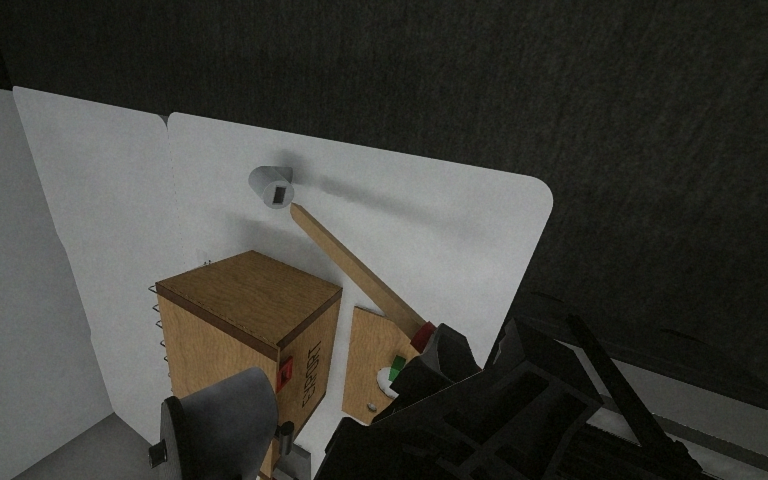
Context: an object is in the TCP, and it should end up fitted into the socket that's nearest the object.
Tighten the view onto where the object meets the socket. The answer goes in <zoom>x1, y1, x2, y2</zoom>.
<zoom>250, 160, 350, 260</zoom>
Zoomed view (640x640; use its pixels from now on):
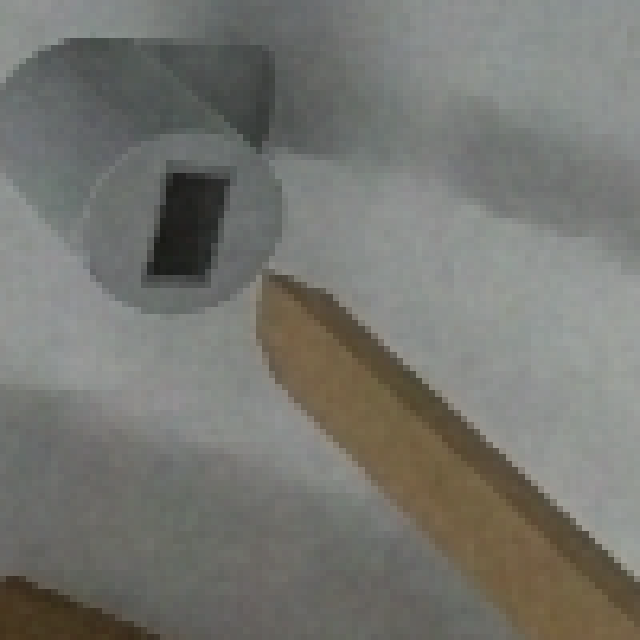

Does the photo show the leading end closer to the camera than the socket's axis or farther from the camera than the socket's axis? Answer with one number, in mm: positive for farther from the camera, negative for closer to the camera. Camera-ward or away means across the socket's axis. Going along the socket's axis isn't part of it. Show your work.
Leading end at (264, 301), socket at (188, 226)
Gap along the axis ≈ 21.3 mm
Pushed straight in, it lands at (212, 248)
Its miss has a component of 31.6 px farther from the camera
Scale that way ≈ 4.6 px/mm
Offset = 31.6 / 4.6 = 6.9 mm
So: +6.9

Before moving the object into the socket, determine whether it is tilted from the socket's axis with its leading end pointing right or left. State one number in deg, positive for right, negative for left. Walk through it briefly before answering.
Leading end at (264, 301)
50 mm back along its center line: (406, 440)
If it were straight, that would be at (404, 442)
The difference has a component of 3.5 px right
At about 6.0 px/mm, that's 3.5 / 6.0 = 0.6 mm
Its rear end leans asin(0.6 / 50) = 1° that way, so its leading end points left
So: -1

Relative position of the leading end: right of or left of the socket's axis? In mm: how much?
right, 0.3 mm

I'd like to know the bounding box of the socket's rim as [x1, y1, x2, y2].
[147, 171, 229, 278]

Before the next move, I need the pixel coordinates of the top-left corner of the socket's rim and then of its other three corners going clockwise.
(170, 171), (229, 177), (206, 278), (147, 275)

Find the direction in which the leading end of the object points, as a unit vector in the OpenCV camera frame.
[-0.68, -0.54, 0.49]

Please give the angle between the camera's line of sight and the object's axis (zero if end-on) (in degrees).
39 degrees

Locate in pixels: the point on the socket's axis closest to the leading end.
(241, 279)
